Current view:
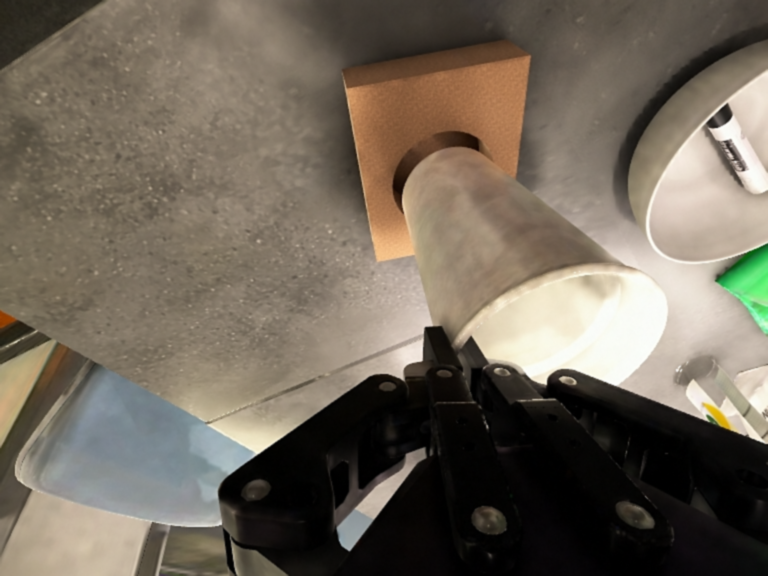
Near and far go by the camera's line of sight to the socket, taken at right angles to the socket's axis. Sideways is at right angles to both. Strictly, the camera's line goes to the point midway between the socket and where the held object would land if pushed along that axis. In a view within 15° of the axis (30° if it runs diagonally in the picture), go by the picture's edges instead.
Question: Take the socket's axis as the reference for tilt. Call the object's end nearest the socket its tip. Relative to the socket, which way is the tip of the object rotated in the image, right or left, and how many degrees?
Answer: Left, 2.9 degrees

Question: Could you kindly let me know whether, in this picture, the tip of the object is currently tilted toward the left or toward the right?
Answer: The tip is tilted toward the left.

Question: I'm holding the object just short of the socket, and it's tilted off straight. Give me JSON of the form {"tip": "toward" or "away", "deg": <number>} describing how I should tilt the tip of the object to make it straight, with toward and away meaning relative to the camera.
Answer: {"tip": "toward", "deg": 3.1}
